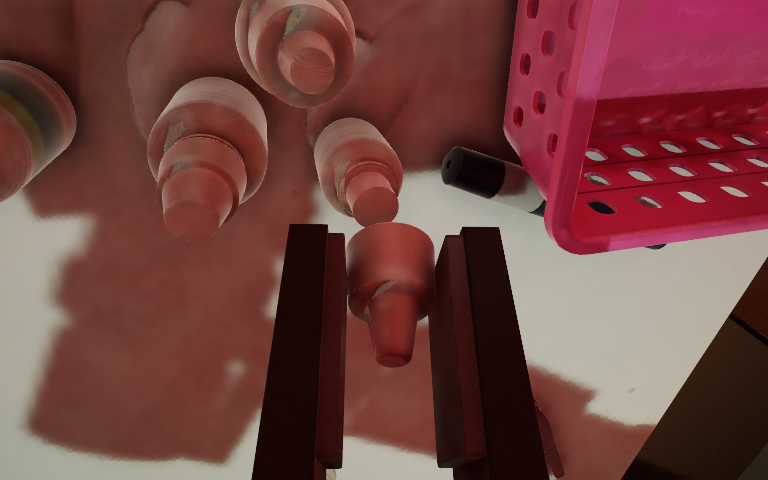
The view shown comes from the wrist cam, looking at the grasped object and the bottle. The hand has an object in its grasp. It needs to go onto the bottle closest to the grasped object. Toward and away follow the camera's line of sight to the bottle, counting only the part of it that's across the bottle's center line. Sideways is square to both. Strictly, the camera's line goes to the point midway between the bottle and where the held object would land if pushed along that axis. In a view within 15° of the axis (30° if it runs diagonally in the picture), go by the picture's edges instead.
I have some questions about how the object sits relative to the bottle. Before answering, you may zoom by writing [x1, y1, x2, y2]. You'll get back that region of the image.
[200, 80, 510, 390]
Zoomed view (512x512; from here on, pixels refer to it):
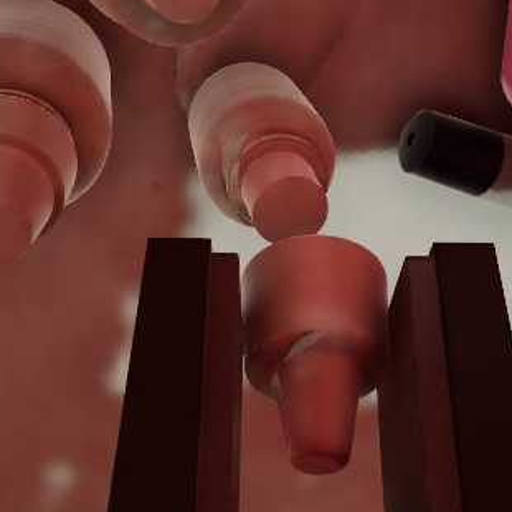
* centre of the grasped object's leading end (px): (313, 281)
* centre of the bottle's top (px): (290, 212)
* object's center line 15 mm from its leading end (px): (316, 380)
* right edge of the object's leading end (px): (385, 266)
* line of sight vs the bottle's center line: 28.6 degrees
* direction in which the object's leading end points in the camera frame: [-0.02, -0.76, 0.65]
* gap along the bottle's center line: 28.5 mm
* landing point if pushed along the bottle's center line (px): (273, 191)
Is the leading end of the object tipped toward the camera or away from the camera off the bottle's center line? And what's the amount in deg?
toward, 14.1 degrees
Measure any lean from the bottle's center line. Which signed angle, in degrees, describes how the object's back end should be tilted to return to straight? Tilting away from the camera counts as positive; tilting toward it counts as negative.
-14.1°
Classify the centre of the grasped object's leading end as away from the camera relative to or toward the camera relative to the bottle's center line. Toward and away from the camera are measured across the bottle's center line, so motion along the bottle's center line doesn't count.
toward
